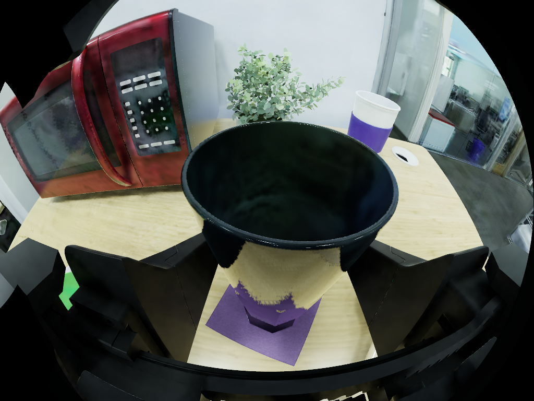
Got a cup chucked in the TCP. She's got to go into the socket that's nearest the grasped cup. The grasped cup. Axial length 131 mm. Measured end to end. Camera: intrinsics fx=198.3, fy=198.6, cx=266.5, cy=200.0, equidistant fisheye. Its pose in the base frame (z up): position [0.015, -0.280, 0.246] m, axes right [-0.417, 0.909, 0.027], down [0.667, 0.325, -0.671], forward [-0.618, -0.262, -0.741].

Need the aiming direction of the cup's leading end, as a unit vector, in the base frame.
[0.09, 0.05, -0.99]

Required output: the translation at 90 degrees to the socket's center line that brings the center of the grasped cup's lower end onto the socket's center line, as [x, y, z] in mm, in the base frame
[0.1, -0.2, 0.0]

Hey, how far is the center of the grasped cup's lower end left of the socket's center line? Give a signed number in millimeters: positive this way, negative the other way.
-0.2

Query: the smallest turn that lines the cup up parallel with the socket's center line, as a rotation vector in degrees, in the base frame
[-3, 5, 0]

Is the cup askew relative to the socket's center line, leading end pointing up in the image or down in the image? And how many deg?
6 degrees down

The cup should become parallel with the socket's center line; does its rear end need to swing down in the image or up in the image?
Down

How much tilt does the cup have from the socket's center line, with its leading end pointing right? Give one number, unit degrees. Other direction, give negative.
+1
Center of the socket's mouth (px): (273, 303)
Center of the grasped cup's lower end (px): (275, 296)
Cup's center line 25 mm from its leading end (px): (277, 285)
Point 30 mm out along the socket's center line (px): (275, 295)
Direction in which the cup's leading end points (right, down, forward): [-0.02, 0.74, 0.67]
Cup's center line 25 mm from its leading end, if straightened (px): (277, 288)
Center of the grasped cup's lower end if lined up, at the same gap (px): (275, 296)
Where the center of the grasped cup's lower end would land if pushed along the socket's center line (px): (273, 303)
